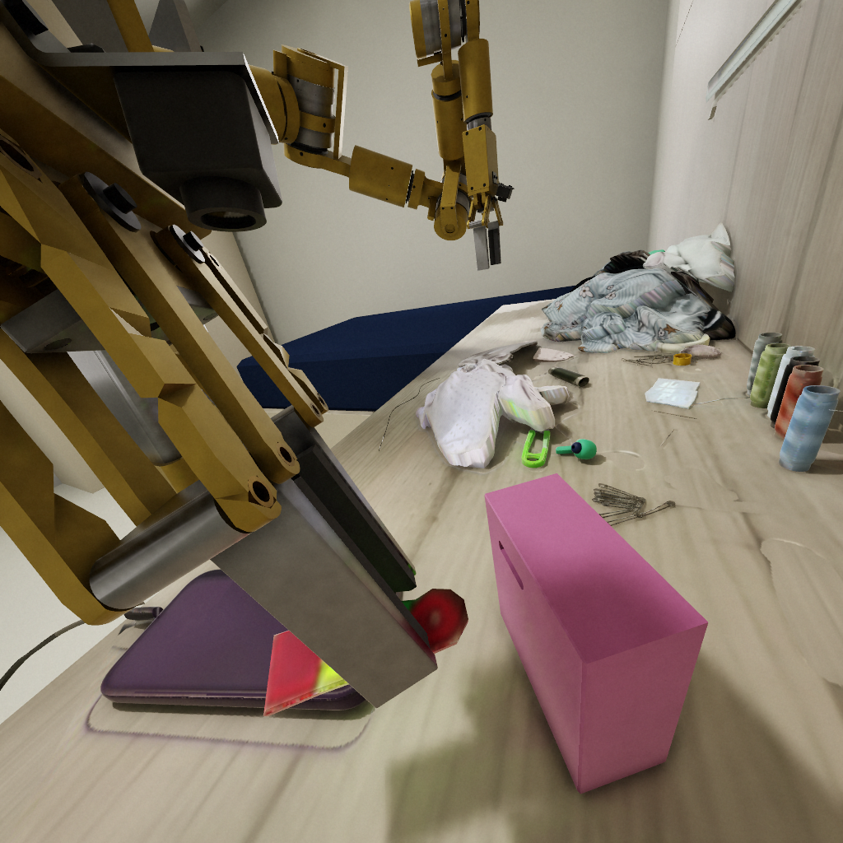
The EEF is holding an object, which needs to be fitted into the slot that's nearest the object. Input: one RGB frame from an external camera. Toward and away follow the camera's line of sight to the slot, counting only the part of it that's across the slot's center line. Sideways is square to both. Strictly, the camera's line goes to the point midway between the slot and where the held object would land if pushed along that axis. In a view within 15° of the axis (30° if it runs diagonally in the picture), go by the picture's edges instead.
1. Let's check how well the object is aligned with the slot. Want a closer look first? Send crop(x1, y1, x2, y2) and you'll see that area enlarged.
crop(240, 420, 600, 780)
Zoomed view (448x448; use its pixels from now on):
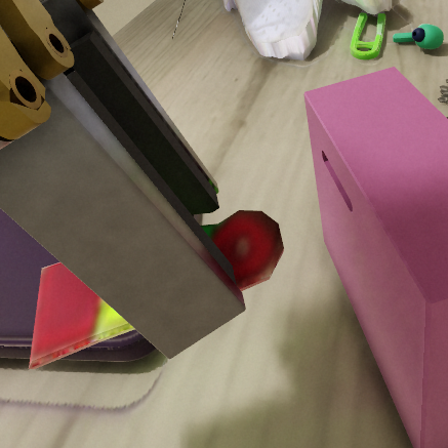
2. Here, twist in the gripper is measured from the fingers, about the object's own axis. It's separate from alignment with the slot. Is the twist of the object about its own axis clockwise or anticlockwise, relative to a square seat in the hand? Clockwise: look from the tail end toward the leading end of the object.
clockwise
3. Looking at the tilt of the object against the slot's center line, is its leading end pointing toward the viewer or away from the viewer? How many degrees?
0.2° away
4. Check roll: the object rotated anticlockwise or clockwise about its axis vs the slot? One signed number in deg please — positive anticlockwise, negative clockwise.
-10.8
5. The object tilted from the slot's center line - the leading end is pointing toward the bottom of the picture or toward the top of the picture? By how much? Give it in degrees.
0.9° up
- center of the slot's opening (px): (336, 179)
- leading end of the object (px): (281, 234)
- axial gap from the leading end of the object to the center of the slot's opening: 0.021 m
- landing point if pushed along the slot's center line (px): (347, 213)
